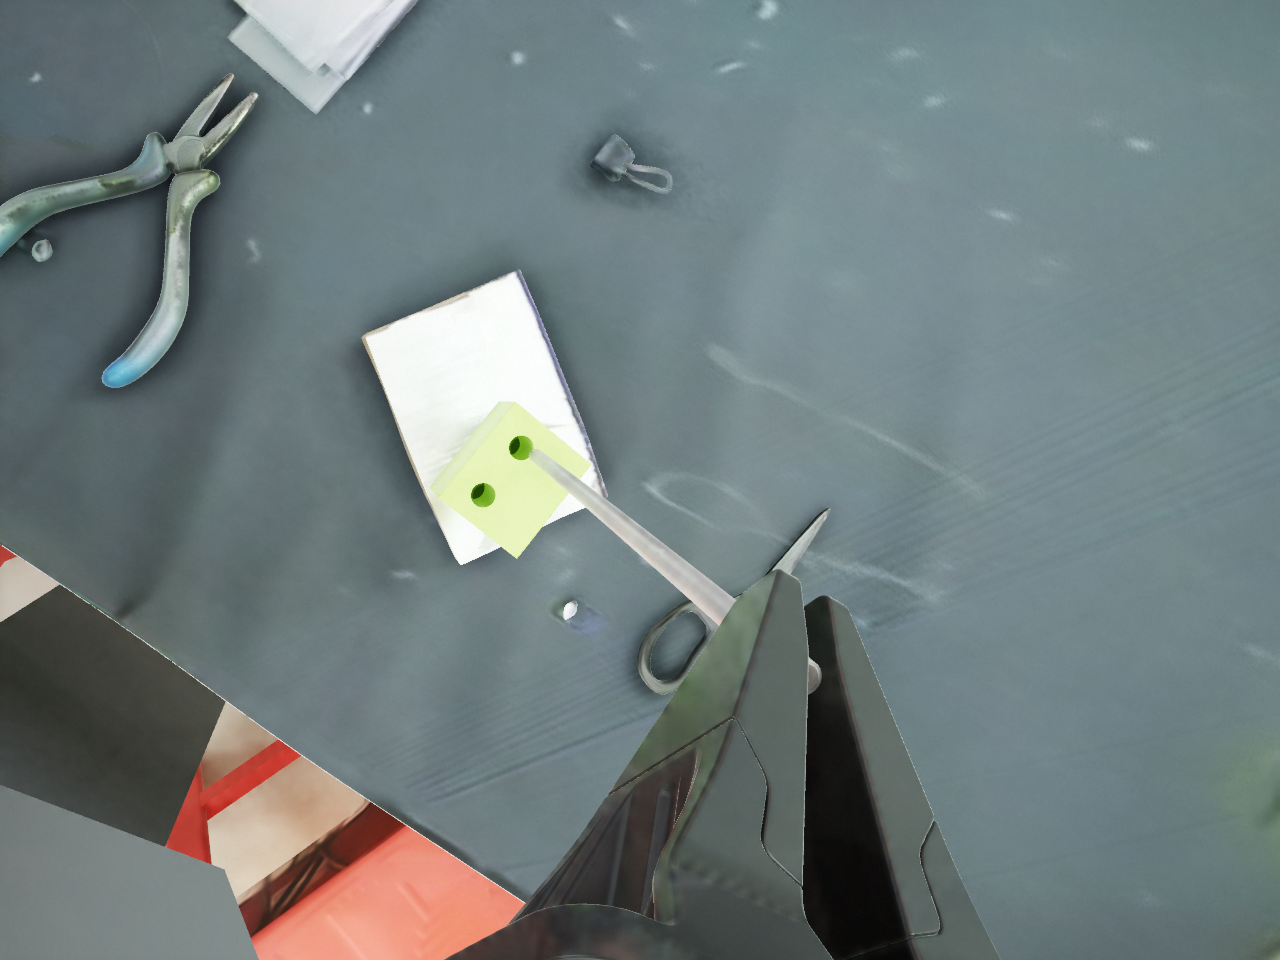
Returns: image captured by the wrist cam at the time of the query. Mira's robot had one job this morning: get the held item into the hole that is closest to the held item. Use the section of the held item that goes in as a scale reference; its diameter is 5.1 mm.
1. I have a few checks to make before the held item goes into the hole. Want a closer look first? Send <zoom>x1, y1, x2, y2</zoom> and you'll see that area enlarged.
<zoom>480, 390, 580, 490</zoom>
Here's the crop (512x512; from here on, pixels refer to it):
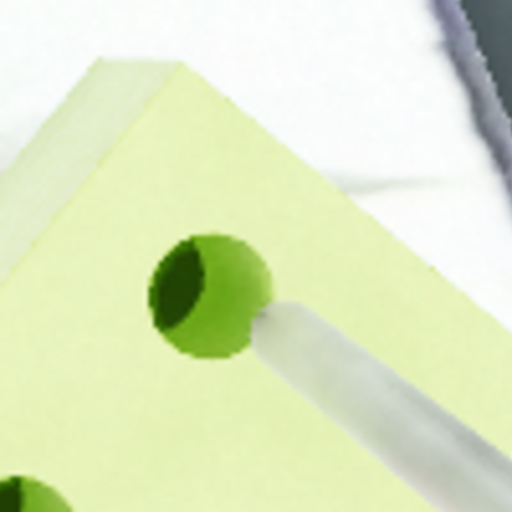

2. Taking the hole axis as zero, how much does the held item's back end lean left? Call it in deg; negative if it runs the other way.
1.1

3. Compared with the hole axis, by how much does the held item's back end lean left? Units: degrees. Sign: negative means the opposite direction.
1.1

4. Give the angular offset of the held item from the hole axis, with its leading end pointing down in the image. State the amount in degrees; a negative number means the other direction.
-4.2

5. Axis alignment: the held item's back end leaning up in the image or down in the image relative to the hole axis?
down

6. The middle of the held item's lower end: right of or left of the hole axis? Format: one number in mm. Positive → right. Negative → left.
3

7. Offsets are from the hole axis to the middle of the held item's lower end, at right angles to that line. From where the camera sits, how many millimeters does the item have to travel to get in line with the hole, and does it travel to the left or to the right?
3 mm, to the left

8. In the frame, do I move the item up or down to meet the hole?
up

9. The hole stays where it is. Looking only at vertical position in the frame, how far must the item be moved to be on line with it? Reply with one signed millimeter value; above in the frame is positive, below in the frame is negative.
+2 mm
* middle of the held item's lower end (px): [284, 334]
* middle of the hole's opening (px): [211, 296]
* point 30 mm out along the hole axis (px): [285, 318]
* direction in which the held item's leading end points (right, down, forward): [-0.26, -0.15, 0.95]
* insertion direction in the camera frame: [-0.28, -0.08, 0.96]

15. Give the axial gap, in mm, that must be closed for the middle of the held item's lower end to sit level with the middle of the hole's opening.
Unclear from nearly end-on: about 0 to 31 mm. A look from the side would help.
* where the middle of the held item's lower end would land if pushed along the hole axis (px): [257, 325]
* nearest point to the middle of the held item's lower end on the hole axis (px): [238, 304]
